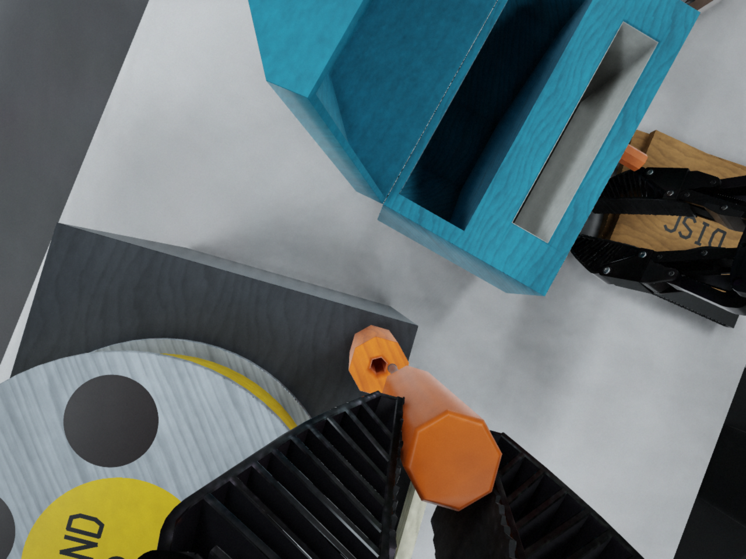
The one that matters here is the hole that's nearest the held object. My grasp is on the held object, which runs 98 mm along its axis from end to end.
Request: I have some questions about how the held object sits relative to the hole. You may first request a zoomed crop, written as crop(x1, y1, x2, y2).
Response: crop(330, 310, 430, 410)
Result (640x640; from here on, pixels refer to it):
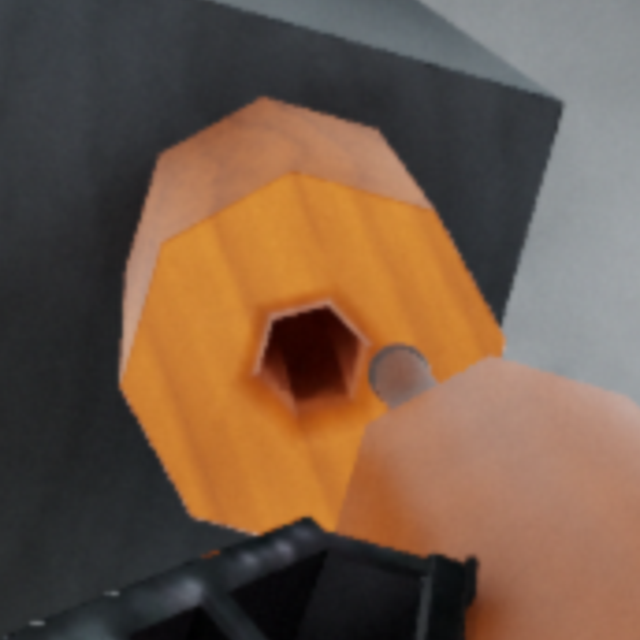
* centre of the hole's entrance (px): (314, 363)
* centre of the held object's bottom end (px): (396, 370)
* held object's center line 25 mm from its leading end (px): (443, 443)
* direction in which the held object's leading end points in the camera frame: [-0.05, 0.06, 1.00]
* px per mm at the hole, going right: 16.4
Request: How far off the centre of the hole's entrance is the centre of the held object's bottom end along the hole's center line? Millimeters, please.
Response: Hard to tell when looking along the axis: probably 0 to 17 mm. A side view would help.
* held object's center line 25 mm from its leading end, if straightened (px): (440, 471)
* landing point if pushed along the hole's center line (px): (384, 342)
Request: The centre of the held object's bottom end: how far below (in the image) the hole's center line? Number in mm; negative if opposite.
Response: -1
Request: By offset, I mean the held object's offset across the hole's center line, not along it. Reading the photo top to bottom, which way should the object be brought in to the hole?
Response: Toward the bottom
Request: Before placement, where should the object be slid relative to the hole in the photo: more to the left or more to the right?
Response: It should be slid more to the left.
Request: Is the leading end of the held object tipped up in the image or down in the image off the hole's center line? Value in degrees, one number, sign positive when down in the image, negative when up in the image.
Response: 3
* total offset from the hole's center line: 4 mm
